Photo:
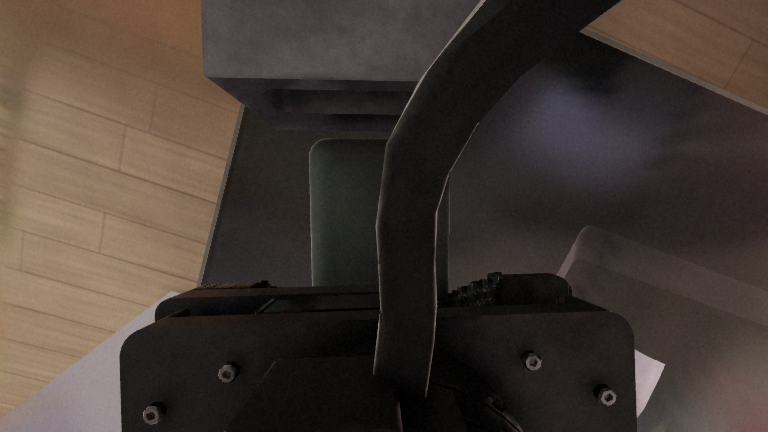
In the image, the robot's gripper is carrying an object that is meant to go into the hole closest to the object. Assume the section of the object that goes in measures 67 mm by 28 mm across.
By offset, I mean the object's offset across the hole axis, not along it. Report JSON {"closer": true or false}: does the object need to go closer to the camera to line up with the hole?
{"closer": true}
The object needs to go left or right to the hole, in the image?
Left
